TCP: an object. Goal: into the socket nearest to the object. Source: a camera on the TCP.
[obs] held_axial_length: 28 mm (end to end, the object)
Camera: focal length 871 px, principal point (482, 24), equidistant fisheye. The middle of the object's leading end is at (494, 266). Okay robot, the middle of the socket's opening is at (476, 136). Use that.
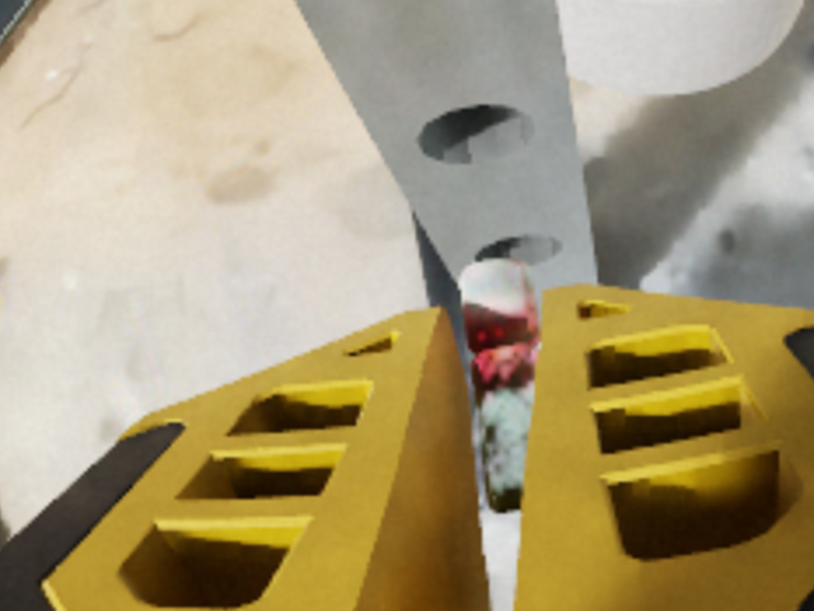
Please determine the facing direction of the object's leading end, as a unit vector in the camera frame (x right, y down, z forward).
[-0.12, -0.85, 0.52]

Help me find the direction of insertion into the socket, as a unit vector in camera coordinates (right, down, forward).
[-0.13, -0.79, 0.59]

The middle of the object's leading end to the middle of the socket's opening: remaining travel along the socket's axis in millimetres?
15 mm

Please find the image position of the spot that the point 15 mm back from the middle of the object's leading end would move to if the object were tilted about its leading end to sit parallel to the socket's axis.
(512, 391)

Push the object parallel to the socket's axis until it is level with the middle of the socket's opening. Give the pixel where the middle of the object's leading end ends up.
(477, 151)

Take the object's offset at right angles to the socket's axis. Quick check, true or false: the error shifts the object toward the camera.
False

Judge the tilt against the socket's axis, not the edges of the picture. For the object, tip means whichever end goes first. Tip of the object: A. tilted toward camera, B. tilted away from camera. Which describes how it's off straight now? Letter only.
A
